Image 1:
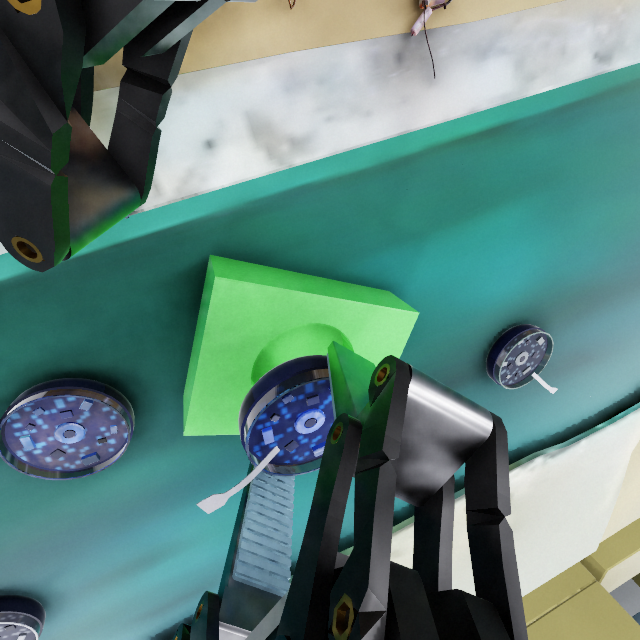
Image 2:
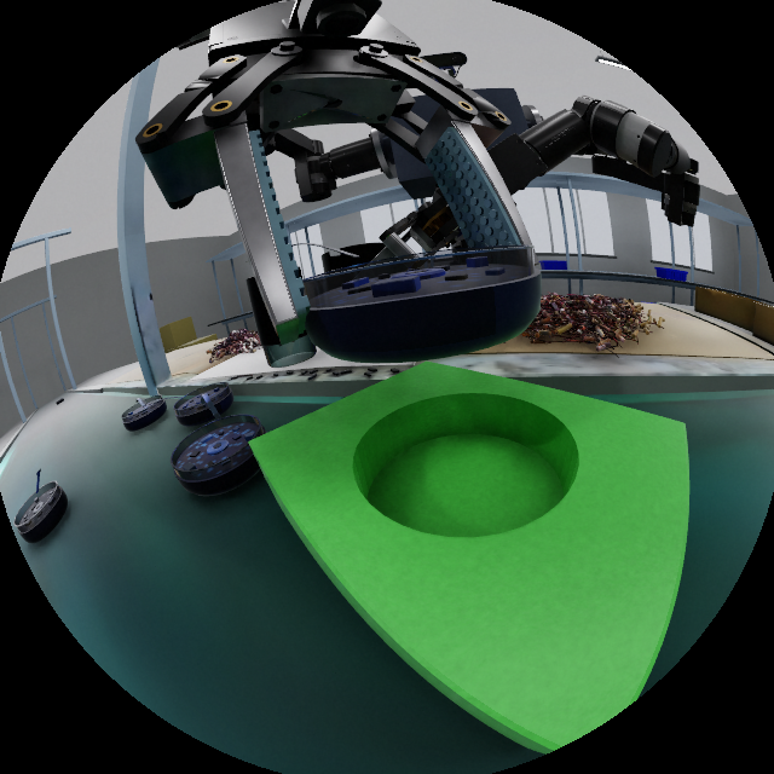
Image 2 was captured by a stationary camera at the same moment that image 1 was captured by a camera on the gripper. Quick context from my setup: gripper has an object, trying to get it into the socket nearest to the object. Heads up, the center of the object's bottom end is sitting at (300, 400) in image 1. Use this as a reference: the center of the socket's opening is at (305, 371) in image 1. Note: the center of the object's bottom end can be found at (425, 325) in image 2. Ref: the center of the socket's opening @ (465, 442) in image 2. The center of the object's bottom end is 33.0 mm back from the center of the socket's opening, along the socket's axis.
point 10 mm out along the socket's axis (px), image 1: (310, 380)
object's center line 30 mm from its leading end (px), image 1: (321, 447)
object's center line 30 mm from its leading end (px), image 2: (407, 221)
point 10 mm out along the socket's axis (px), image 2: (465, 413)
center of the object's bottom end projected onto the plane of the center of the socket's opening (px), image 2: (436, 423)
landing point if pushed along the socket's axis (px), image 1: (284, 365)

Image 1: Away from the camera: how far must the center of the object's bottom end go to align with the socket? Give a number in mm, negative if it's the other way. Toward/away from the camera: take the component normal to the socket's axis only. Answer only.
+11.6

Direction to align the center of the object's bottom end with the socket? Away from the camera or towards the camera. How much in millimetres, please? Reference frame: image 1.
away, 11.6 mm

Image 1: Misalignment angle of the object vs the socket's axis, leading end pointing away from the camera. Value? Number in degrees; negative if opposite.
-4.8

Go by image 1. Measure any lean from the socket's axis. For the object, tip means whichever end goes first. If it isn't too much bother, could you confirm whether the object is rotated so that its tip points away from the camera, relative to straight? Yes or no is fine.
No

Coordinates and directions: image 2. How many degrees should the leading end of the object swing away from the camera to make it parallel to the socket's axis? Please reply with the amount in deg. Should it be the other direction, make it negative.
-4.8
